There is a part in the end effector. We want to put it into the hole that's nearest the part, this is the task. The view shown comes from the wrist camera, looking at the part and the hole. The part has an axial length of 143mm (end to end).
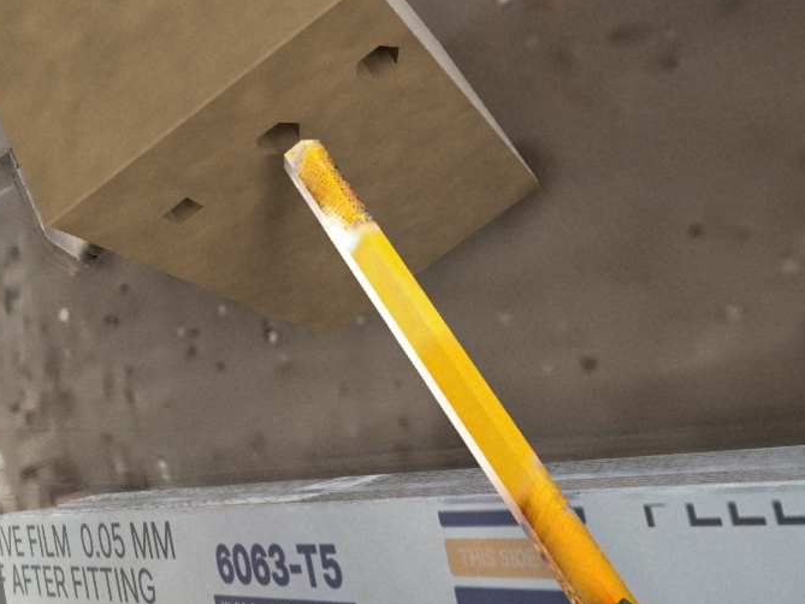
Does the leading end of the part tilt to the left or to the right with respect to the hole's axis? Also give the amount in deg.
left, 3 degrees
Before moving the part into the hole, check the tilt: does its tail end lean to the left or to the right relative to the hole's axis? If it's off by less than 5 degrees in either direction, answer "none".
none
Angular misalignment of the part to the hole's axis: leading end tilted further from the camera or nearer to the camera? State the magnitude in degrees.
further, 1 degree
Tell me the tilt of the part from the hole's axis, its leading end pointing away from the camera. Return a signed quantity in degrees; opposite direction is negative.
1
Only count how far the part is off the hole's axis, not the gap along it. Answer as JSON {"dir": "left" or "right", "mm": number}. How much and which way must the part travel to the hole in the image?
{"dir": "left", "mm": 2}
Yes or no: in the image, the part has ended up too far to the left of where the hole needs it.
No
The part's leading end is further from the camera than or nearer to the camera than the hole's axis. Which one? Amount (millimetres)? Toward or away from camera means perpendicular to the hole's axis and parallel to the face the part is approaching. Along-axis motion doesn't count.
nearer, 3 mm
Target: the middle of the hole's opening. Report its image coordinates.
(278, 138)
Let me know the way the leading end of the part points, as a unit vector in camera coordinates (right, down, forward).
[-0.51, -0.73, 0.44]
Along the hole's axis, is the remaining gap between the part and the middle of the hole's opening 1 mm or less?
no
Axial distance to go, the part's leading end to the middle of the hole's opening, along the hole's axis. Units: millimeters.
7 mm
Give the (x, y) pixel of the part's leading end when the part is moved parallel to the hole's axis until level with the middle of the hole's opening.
(284, 125)
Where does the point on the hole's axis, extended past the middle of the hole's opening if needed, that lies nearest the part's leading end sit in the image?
(295, 167)
